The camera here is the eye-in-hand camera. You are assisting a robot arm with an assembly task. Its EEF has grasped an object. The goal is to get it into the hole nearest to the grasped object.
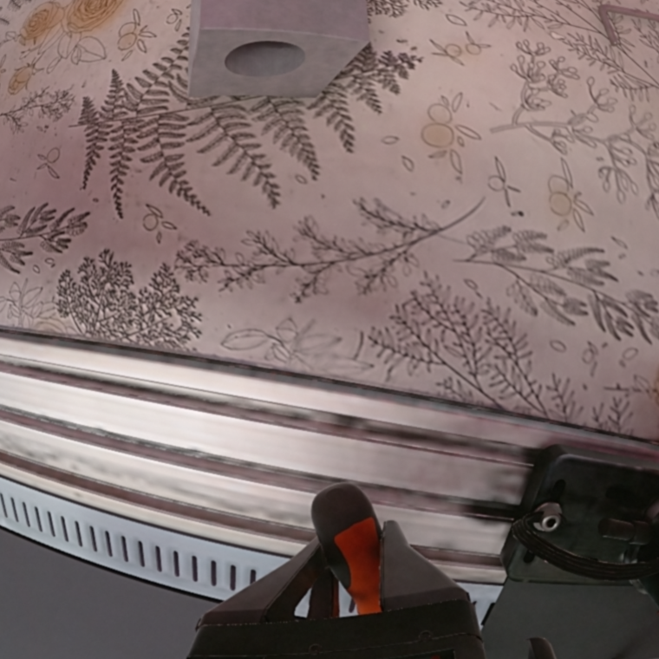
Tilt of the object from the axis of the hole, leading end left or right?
Left
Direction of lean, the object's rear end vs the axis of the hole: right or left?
Right
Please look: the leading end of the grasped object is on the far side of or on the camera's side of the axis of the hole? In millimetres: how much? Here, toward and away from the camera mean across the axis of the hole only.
Camera's side, 6 mm
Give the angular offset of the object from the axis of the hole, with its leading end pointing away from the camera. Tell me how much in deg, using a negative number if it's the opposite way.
-7
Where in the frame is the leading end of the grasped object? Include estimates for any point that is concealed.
[334, 494]
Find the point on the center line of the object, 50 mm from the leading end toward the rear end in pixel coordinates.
[368, 583]
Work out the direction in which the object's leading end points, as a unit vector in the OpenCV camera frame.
[-0.26, -0.86, -0.44]
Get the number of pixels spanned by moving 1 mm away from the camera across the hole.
1.4
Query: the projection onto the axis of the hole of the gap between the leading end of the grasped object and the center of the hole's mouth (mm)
149 mm
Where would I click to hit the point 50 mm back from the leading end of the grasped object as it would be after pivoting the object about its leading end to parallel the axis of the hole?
[343, 599]
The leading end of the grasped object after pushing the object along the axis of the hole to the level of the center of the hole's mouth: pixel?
[306, 48]
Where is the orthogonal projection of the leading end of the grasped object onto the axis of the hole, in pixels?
[296, 488]
